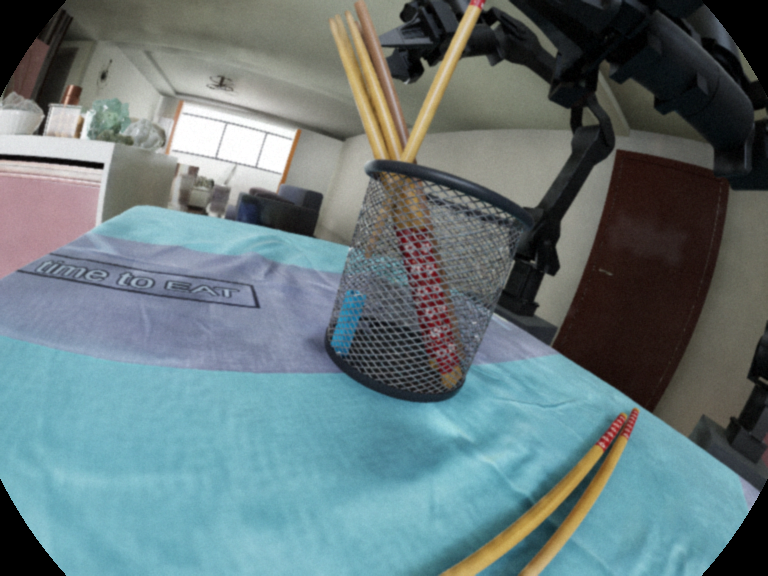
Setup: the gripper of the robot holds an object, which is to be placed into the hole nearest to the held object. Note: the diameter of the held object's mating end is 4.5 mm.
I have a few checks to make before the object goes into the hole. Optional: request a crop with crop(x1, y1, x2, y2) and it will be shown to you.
crop(320, 220, 420, 320)
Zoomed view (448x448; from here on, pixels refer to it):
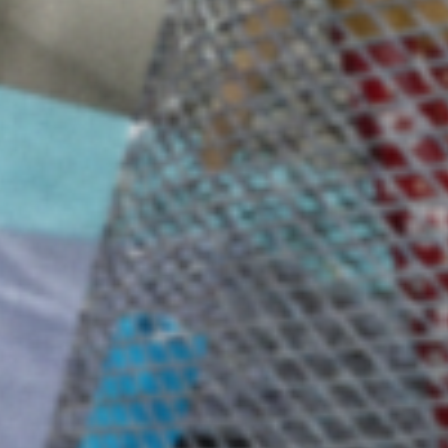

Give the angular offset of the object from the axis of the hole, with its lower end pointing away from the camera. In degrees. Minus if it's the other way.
0.2
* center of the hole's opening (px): (163, 330)
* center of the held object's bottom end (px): (208, 173)
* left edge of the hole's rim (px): (138, 322)
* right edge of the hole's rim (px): (189, 338)
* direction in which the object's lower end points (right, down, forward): [-0.37, 0.90, 0.23]

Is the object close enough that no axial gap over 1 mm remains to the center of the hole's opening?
no
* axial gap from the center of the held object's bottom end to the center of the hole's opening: 18.1 mm
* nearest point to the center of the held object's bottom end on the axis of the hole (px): (213, 174)
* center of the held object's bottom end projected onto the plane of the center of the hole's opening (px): (159, 328)
